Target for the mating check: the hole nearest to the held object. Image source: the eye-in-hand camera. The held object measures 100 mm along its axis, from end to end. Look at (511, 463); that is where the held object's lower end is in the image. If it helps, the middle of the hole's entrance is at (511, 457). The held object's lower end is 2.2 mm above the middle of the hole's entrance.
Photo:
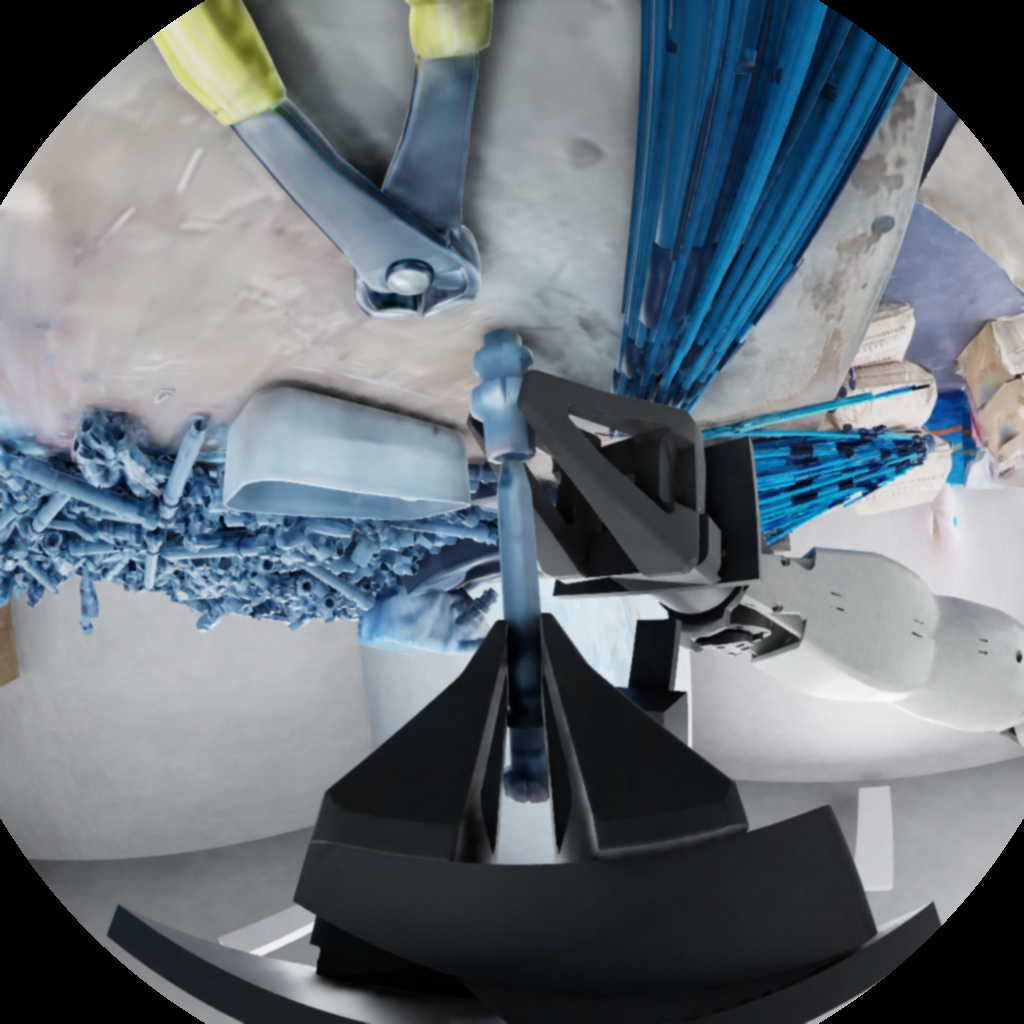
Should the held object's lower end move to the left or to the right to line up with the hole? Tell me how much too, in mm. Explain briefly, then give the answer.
Leading end at (511, 463), hole at (511, 457)
Gap along the axis ≈ 2.2 mm
Pushed straight in, it lands at (511, 457)
Its miss has a component of 0.1 px to the left
Scale that way ≈ 3.3 px/mm
Offset = 0.1 / 3.3 = 0.0 mm
=> 0.0 mm
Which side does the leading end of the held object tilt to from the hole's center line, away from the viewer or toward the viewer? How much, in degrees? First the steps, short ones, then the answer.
Leading end at (511, 463)
50 mm back along its center line: (523, 633)
If it were straight, that would be at (528, 631)
The difference has a component of 1.6 px toward the viewer
At about 0.49 px/mm, that's 1.6 / 0.49 = 3.3 mm
Its back end leans asin(3.3 / 50) = 4° that way, so its leading end points away from the viewer
=> 4° away
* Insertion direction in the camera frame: [-0.09, -0.98, 0.15]
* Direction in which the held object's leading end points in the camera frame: [-0.07, -0.97, 0.21]
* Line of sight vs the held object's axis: 71°
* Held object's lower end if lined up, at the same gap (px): (512, 464)
